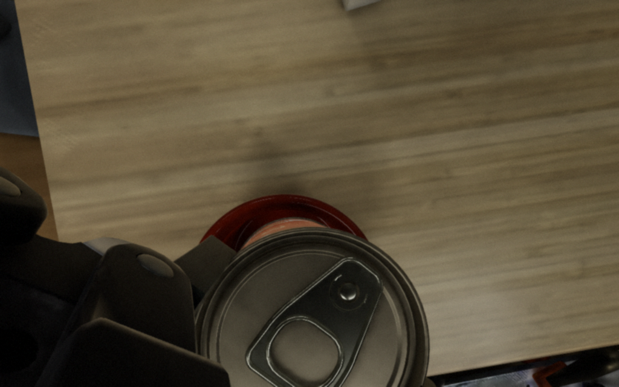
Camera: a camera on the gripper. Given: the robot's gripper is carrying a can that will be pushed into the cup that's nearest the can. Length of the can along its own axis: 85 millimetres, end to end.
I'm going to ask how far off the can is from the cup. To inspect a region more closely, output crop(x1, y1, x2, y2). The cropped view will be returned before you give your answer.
crop(140, 17, 510, 387)
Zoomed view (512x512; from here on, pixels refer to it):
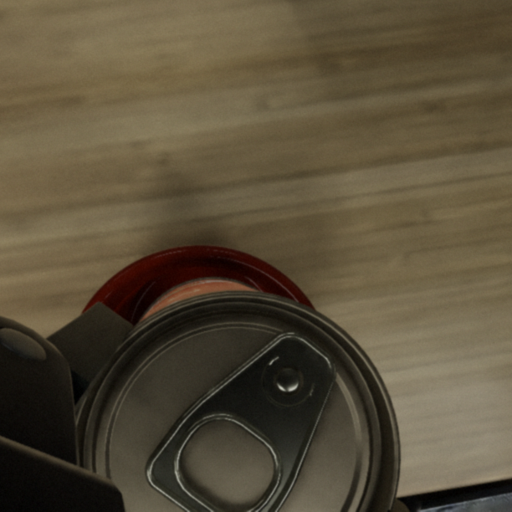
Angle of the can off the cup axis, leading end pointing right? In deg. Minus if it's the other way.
-3
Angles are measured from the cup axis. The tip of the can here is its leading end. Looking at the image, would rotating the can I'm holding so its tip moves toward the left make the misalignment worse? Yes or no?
Yes
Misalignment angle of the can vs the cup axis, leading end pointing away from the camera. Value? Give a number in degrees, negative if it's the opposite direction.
4
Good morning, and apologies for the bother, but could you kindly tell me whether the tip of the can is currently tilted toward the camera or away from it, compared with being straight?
Away
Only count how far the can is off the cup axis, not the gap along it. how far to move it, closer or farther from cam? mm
farther, 9.8 mm
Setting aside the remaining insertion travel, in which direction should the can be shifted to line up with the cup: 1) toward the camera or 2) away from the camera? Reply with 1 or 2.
2
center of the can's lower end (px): (212, 360)
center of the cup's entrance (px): (200, 382)
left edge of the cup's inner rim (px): (74, 377)
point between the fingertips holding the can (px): (221, 442)
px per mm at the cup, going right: 3.0
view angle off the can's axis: 11°
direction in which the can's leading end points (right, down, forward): [-0.09, 0.03, 1.00]
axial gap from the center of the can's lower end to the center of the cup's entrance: 8.5 mm
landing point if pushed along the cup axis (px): (212, 353)
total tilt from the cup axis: 5°
